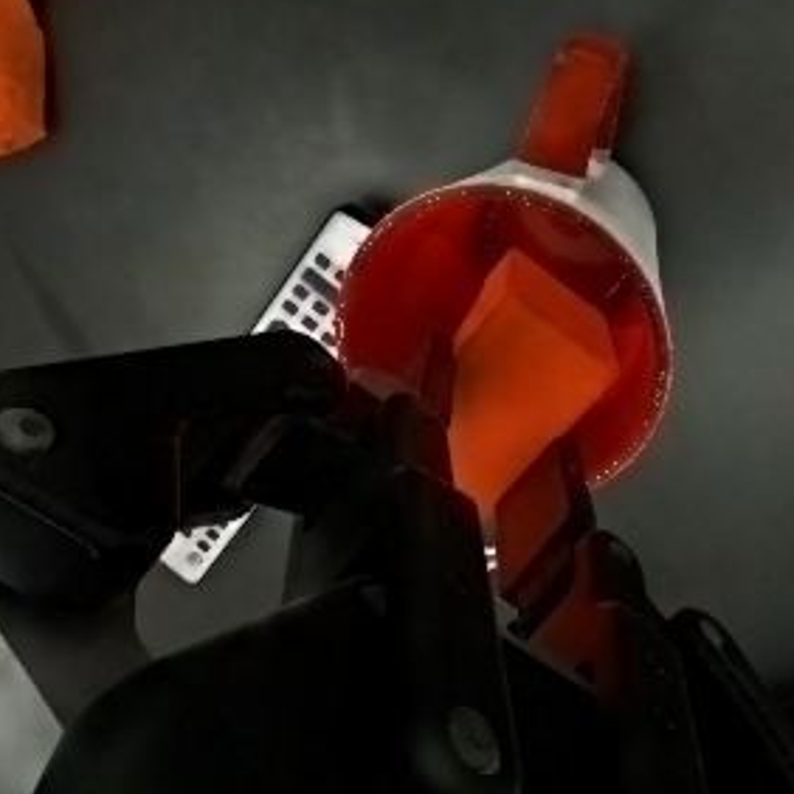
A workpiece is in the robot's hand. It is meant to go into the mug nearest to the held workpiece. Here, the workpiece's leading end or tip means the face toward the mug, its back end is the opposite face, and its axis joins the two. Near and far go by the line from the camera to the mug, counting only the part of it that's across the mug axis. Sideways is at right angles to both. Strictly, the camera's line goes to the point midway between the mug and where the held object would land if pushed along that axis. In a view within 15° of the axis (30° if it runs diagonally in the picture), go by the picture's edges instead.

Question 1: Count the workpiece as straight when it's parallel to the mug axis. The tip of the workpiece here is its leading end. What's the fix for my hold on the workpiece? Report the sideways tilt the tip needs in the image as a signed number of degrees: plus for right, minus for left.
11°
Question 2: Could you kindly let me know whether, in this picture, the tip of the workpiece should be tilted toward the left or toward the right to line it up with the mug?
The tip should be tilted toward the right.
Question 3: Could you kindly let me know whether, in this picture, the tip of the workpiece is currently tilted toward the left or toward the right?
The tip is tilted toward the left.
